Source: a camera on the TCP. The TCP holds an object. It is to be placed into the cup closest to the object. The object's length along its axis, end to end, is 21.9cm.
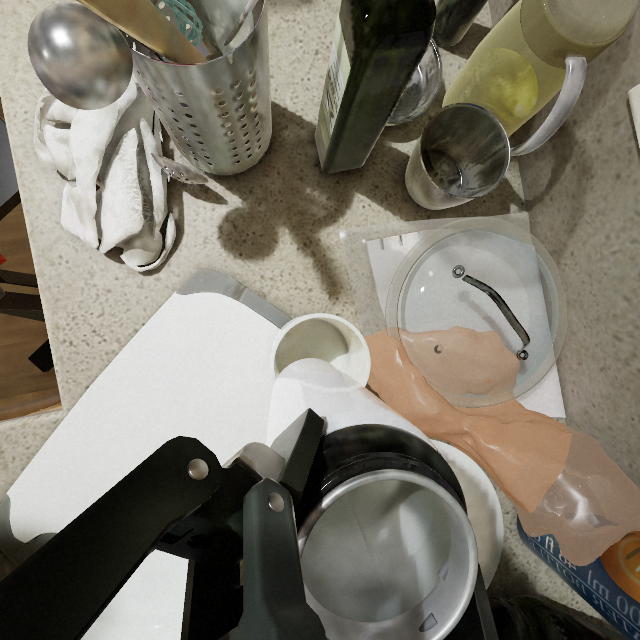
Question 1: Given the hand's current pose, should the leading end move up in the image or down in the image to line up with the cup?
up
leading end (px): (310, 396)
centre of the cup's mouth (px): (321, 364)
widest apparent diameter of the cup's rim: 94 px
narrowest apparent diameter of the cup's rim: 91 px
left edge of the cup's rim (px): (273, 364)
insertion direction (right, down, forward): [-0.12, 0.00, 0.99]
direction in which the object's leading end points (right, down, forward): [-0.13, 0.00, 0.99]
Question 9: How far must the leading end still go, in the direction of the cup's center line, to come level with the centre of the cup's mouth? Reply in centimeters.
Unclear from nearly end-on: probably 0 to 3.3 cm. A look from the side would help.
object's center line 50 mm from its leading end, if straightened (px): (316, 410)
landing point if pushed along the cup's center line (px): (310, 395)
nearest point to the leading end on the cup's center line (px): (321, 364)
